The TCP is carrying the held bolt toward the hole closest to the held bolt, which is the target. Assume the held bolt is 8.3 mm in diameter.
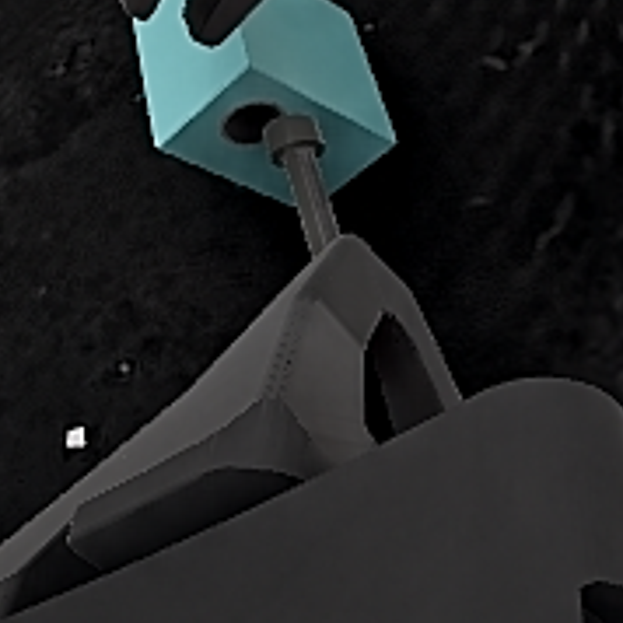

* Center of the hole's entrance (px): (253, 124)
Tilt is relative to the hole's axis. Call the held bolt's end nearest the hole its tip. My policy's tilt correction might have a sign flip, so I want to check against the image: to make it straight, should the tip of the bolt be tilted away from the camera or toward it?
The tip should be tilted away from the camera.
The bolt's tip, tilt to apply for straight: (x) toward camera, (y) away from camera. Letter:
y
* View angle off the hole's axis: 50°
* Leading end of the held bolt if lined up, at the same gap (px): (256, 135)
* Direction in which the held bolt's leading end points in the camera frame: [-0.24, -0.82, 0.51]
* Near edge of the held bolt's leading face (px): (285, 111)
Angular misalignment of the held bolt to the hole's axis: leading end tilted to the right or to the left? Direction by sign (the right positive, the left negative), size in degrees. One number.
-1
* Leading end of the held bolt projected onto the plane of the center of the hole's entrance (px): (285, 114)
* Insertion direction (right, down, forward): [-0.21, -0.74, 0.64]
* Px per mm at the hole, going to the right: 6.6
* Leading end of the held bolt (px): (288, 125)
